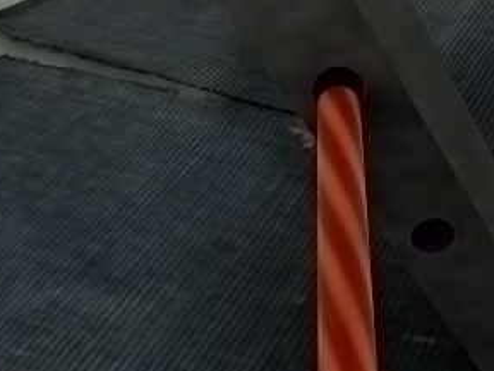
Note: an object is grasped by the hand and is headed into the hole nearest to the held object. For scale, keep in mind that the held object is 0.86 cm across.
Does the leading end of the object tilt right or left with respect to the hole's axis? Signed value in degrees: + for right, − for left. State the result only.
-1
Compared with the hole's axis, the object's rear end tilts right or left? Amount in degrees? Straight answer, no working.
Right, 1°
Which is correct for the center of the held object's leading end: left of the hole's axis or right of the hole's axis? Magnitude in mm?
0 mm
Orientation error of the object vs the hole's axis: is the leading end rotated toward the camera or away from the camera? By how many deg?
0°
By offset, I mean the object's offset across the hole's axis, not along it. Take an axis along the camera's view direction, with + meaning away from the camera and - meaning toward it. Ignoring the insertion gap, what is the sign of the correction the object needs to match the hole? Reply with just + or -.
-
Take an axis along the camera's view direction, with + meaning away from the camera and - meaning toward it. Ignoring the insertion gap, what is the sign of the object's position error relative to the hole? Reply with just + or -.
+
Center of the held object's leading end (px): [338, 104]
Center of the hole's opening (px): [338, 91]
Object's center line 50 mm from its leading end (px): [344, 265]
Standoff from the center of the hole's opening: 1 mm
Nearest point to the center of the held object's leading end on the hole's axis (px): [338, 94]
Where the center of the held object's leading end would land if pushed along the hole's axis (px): [338, 101]
